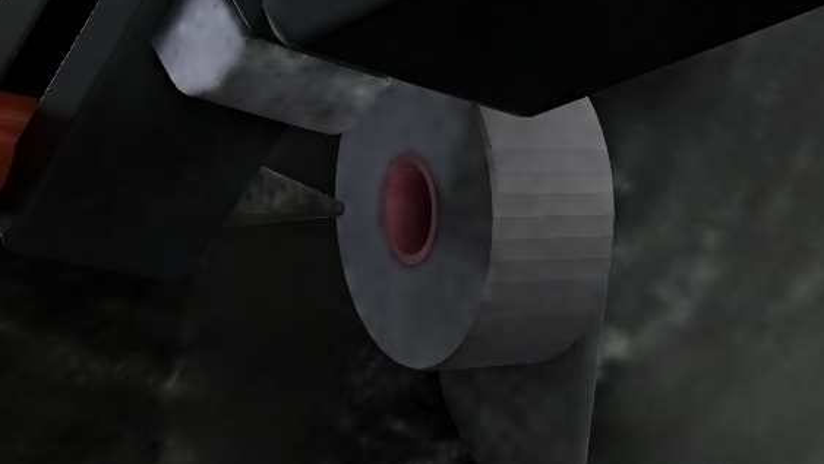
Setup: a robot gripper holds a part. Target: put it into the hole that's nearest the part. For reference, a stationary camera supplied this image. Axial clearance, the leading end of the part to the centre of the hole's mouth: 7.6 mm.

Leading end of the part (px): [343, 209]
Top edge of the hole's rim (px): [407, 162]
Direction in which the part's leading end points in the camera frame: [0.67, 0.06, 0.74]
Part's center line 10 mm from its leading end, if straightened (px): [263, 211]
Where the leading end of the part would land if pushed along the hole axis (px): [401, 208]

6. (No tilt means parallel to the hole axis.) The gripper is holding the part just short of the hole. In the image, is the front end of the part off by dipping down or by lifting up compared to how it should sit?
down

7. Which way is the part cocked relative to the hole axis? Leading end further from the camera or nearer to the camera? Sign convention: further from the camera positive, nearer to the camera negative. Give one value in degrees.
8.9

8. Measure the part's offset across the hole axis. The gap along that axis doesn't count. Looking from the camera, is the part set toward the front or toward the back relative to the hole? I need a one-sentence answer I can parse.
It is set toward the back.

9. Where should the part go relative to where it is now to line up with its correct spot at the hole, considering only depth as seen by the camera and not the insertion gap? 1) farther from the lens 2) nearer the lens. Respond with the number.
2
